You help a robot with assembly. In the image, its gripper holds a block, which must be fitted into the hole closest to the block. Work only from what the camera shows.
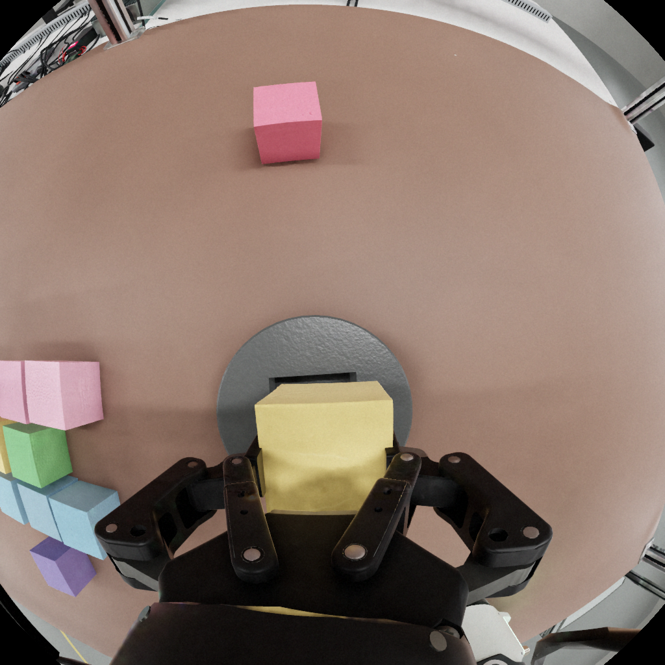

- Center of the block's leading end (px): (330, 427)
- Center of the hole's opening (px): (315, 416)
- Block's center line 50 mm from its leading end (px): (326, 458)
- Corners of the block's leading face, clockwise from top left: (280, 383), (377, 380), (378, 466), (287, 468)
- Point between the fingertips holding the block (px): (329, 440)
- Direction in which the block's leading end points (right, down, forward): [0.04, 0.01, 1.00]
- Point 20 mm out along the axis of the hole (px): (315, 423)

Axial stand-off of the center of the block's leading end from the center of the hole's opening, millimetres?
Hard to tell from nearly end-on: roughly 10 to 33 mm. A side view would help.
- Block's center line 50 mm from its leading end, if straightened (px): (338, 453)
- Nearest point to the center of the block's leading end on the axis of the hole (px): (316, 426)
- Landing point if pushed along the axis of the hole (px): (328, 418)

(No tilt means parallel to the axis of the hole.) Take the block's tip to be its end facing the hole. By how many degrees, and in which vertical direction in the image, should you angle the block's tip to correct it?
3° down

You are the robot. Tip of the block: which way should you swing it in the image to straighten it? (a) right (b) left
b
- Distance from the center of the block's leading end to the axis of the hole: 10 mm
